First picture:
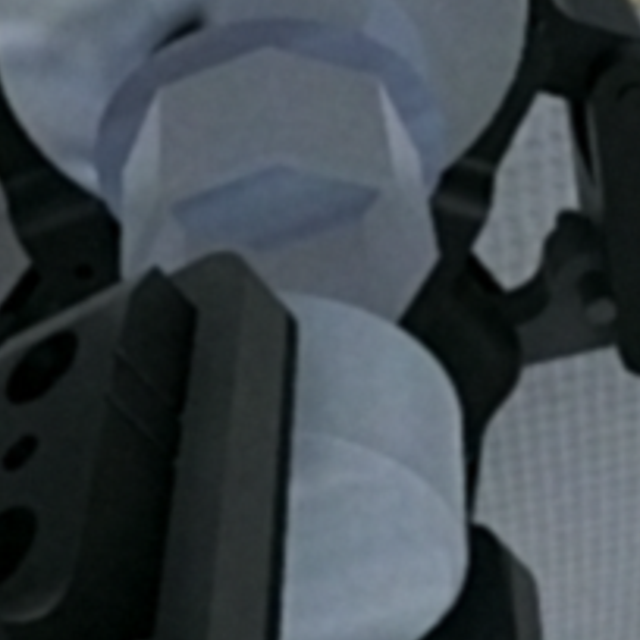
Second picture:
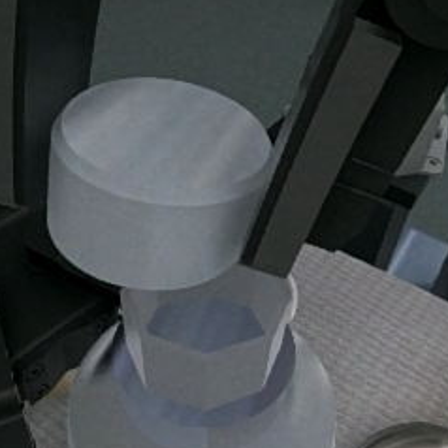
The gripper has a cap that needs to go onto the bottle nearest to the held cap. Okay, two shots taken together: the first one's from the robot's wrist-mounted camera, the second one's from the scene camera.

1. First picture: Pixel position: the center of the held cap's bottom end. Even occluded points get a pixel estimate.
[278, 428]
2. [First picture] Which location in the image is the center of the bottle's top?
[280, 269]
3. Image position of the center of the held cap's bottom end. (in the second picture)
[148, 216]
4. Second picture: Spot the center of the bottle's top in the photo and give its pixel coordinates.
[206, 291]
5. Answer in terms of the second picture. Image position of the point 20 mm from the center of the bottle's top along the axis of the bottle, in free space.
[212, 182]
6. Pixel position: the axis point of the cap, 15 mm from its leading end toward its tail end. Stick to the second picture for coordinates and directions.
[165, 135]
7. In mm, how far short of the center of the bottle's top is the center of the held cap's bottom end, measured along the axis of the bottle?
6 mm
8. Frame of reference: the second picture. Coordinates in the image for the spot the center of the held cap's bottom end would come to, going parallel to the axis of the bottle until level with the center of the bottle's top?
[149, 243]
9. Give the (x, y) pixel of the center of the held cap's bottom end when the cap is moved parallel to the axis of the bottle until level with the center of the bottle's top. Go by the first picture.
[274, 376]
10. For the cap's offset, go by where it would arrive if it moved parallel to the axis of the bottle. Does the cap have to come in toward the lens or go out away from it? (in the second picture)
in
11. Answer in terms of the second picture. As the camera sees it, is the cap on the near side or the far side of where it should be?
the far side
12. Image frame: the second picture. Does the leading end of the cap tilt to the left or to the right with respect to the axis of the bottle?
left
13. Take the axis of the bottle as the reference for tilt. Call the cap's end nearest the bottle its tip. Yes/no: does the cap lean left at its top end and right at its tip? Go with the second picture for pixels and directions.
no
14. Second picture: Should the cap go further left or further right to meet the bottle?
right
